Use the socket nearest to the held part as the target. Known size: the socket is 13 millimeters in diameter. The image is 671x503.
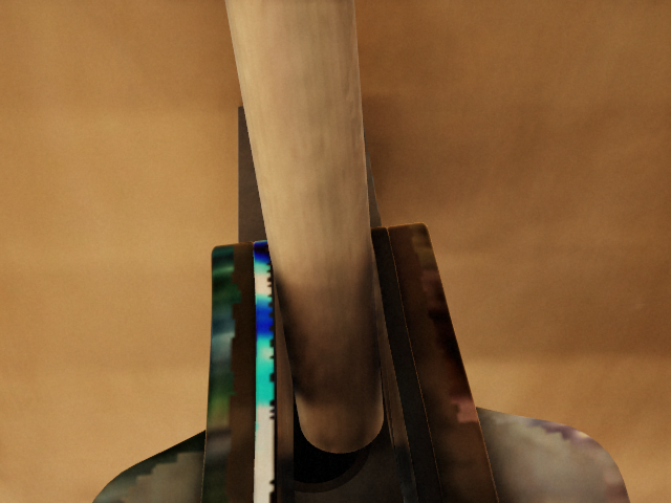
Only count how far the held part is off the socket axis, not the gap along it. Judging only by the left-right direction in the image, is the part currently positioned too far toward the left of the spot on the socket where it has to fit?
No
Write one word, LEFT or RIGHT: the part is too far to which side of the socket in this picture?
RIGHT
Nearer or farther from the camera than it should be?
farther
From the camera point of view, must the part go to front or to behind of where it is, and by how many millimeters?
To front, 1 mm
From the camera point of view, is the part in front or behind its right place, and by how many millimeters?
Behind, 1 mm
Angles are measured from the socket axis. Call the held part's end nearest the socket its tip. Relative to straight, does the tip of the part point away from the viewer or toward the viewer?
toward
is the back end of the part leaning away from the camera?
yes
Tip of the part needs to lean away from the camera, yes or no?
Yes
